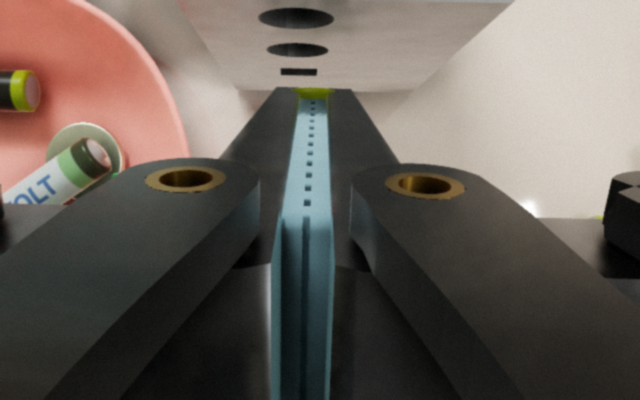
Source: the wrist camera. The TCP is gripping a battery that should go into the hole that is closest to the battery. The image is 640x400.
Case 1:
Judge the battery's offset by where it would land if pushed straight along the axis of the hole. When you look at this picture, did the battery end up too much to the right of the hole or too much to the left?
right
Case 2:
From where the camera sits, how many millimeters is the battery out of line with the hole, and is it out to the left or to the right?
2.9 mm, to the right
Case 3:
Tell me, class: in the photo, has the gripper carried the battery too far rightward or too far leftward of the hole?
It has carried it too far rightward.
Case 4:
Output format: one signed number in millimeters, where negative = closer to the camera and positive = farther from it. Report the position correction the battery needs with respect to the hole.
3.6
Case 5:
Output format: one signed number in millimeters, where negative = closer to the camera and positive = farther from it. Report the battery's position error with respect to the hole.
-3.6
